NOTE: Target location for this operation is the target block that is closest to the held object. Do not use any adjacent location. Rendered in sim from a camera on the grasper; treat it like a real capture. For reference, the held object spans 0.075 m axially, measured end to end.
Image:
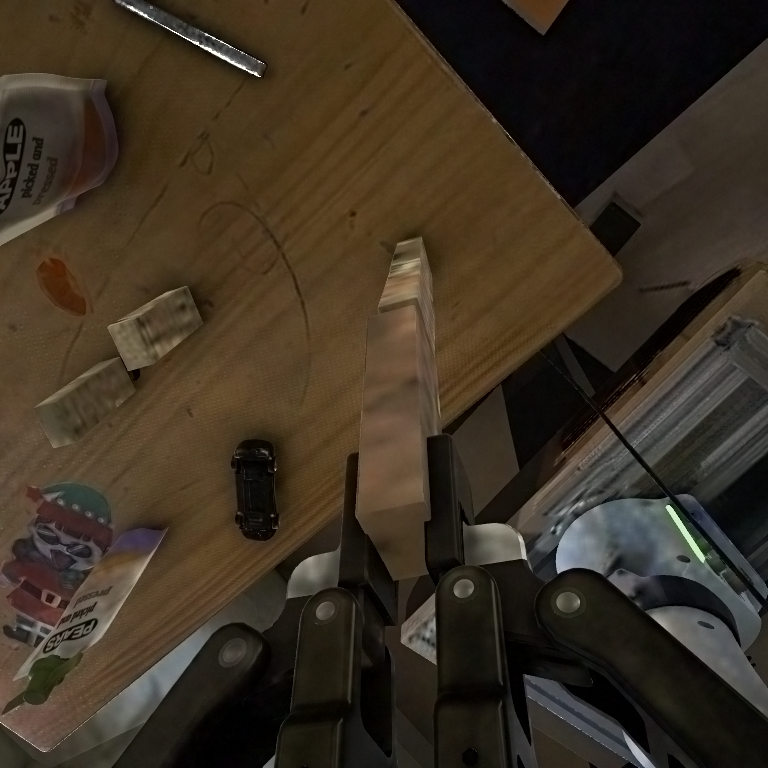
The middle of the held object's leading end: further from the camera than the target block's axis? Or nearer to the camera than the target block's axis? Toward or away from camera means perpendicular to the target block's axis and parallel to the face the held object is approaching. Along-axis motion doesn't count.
Nearer

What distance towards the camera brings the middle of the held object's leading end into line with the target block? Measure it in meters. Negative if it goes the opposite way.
-0.0084

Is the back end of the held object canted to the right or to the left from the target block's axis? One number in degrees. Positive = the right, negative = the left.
5.7

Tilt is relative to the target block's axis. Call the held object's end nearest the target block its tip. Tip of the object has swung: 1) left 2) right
1

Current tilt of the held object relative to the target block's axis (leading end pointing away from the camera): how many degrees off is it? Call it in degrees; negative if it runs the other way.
-16.5

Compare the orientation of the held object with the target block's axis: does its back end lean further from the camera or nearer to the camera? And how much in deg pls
Further, 16.5°

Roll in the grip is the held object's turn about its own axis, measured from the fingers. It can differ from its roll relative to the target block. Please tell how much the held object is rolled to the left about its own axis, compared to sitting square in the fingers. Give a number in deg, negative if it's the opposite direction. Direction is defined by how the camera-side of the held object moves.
0.4

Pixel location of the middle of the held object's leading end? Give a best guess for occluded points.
[402, 342]

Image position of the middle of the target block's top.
[406, 334]

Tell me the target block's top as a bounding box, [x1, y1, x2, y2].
[376, 296, 435, 371]

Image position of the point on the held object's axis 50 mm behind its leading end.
[405, 459]

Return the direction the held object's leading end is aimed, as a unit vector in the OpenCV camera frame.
[0.01, -0.63, 0.78]

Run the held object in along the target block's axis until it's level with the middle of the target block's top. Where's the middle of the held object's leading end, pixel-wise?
[407, 312]

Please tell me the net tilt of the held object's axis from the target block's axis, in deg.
17.4°
